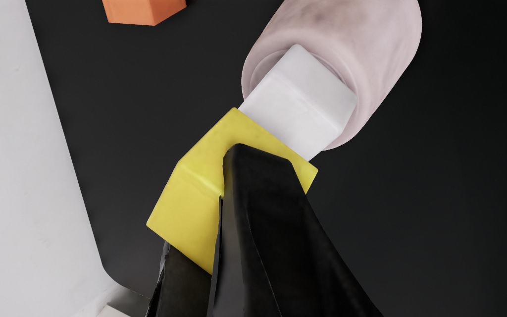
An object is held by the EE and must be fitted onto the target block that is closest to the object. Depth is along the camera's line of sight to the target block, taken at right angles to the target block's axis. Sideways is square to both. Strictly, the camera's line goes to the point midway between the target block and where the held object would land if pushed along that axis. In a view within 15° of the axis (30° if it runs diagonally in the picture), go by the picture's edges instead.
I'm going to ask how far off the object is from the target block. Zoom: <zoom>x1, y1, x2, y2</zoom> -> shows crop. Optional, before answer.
<zoom>150, 10, 420, 280</zoom>
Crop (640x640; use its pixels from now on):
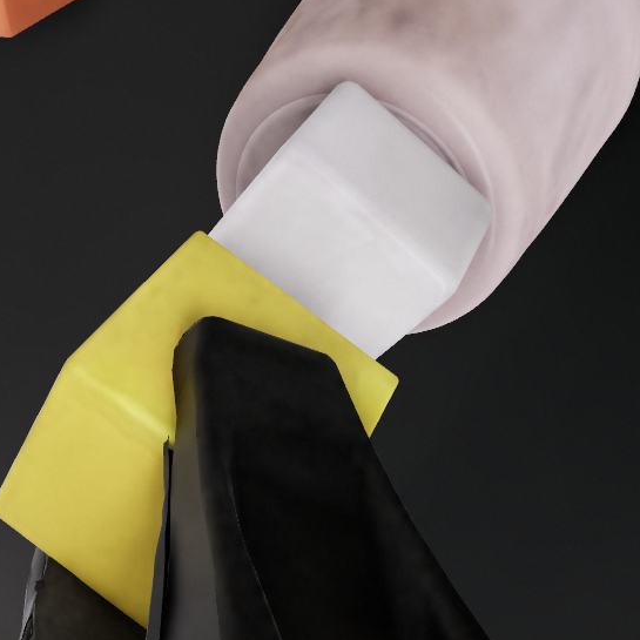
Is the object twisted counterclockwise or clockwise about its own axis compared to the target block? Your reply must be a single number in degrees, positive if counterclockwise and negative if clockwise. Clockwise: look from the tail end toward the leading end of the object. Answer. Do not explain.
7
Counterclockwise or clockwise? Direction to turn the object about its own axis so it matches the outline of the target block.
clockwise
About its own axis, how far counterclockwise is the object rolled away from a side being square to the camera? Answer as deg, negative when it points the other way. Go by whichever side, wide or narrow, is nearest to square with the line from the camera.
1
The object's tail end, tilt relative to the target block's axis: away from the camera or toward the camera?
toward
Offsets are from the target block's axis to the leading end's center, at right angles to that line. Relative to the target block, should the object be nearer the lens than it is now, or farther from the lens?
Nearer
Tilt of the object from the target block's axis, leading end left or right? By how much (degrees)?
right, 1°
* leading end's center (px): (249,375)
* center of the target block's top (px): (307,284)
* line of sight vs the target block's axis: 39°
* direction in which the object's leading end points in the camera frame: [0.41, -0.53, 0.74]
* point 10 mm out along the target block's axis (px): (282,320)
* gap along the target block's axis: 14.4 mm
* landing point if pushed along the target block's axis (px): (286,322)
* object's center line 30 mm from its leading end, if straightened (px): (152,513)
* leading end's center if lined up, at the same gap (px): (270,337)
